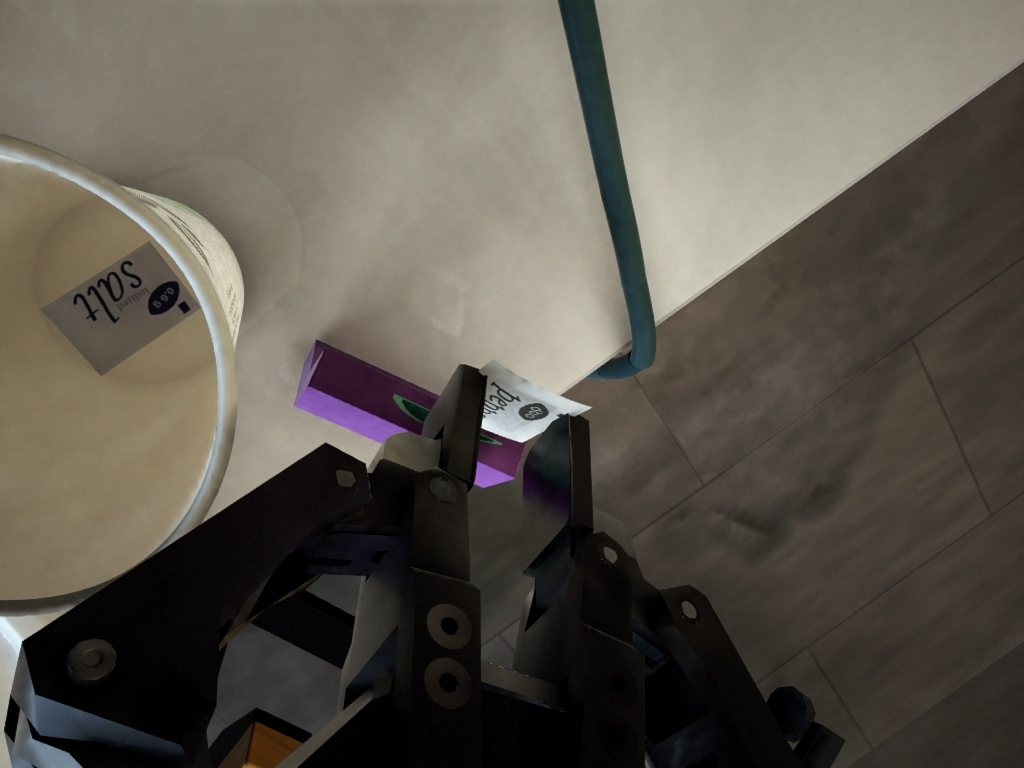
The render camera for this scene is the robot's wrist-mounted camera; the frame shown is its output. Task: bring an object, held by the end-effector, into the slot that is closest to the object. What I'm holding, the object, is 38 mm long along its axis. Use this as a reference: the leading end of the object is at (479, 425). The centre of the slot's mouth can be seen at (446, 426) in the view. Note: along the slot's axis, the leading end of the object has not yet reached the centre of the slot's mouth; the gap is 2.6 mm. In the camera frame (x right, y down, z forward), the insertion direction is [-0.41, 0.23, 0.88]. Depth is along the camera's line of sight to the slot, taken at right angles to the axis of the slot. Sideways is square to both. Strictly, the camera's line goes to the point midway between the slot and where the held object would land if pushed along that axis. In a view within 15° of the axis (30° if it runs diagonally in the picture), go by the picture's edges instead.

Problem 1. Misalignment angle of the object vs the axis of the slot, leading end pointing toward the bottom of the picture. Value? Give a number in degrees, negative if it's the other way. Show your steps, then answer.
Leading end at (479, 425)
30 mm back along its center line: (528, 395)
If it were straight, that would be at (526, 402)
The difference has a component of 5.0 px toward the top of the picture
At about 4.19 px/mm, that's 5.0 / 4.19 = 1.2 mm
Its back end leans asin(1.2 / 30) = 2° that way, so its leading end points toward the bottom of the picture
Answer: 2
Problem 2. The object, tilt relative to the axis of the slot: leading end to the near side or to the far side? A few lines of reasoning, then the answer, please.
If it were straight, the object would be seen about 24° from end-on
It's seen about 27° from end-on
Its back end leans 27 - 24 = 3° to the far side, so its leading end points to the near side
Answer: near side
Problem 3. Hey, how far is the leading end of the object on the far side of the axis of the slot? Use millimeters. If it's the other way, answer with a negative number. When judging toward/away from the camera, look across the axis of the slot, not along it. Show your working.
Leading end at (479, 425), slot at (446, 426)
Gap along the axis ≈ 2.6 mm
Pushed straight in, it lands at (476, 427)
Its miss has a component of 25.5 px to the far side
Scale that way ≈ 3.36 px/mm
Offset = 25.5 / 3.36 = 7.6 mm
Answer: 7.6
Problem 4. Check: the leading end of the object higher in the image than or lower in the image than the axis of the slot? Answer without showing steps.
lower
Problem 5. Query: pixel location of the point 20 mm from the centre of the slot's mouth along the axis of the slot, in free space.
(473, 411)
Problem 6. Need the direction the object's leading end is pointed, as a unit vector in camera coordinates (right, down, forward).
[-0.42, 0.29, 0.86]
